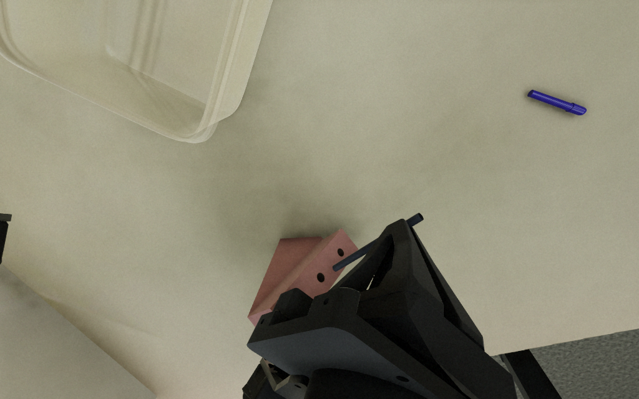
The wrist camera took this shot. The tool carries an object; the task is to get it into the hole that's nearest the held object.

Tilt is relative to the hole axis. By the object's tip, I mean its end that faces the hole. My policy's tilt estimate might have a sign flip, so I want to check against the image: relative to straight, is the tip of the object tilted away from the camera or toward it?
The tip is tilted toward the camera.
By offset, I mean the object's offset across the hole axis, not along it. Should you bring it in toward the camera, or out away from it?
Out away from it
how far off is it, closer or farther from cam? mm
closer, 3.9 mm
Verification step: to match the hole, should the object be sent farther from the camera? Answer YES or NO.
YES
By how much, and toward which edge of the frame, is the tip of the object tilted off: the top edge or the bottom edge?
5.2° toward the bottom edge
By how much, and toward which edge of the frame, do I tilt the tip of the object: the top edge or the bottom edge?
5.2° toward the top edge
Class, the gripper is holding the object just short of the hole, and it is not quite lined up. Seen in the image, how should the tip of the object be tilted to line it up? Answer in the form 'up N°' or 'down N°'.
up 5.2°
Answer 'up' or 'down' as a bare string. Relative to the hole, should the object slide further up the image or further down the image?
down
